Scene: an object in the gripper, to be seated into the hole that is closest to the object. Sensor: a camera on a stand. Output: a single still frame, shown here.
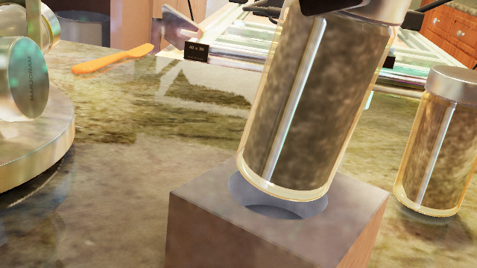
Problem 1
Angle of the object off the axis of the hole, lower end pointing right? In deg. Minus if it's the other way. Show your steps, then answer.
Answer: Lower end at (280, 174)
50 mm back along its center line: (318, 74)
If it were straight, that would be at (300, 68)
The difference has a component of 18.2 px right
At about 2.46 px/mm, that's 18.2 / 2.46 = 7.4 mm
Its tail end leans asin(7.4 / 50) = 9° that way, so its lower end points left
Answer: -9

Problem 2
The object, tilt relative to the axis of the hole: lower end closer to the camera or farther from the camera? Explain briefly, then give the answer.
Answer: If it were straight, the object would be seen about 62° from end-on
It's seen about 61° from end-on
Its tail end leans 62 - 61 = 1° closer to the camera, so its lower end points farther from the camera
Answer: Farther
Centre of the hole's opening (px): (277, 189)
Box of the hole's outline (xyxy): [227, 165, 327, 219]
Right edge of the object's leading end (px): (325, 189)
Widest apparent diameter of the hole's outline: 102 px
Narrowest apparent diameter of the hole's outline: 51 px
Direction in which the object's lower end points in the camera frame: [-0.26, 0.86, 0.44]
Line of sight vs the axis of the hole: 60 degrees
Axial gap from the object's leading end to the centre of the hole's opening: 7.0 mm
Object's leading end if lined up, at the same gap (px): (280, 176)
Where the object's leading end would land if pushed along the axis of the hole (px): (278, 187)
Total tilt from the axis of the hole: 9 degrees
